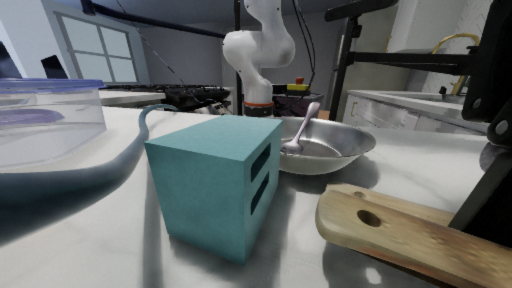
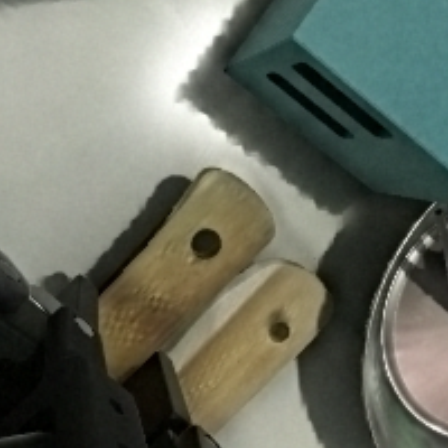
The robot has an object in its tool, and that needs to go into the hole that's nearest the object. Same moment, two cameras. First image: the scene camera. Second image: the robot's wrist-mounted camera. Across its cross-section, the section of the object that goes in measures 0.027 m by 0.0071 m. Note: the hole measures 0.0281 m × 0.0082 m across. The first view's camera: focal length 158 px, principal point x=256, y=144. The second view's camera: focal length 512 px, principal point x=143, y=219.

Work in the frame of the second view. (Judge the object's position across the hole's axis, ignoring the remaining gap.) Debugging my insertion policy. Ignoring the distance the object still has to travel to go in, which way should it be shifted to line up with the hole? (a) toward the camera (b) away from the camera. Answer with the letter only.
a
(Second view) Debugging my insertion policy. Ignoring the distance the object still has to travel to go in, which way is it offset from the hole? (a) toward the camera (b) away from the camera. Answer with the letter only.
b
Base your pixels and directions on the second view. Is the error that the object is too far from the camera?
Yes
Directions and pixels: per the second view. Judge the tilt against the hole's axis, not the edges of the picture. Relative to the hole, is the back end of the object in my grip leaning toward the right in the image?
No
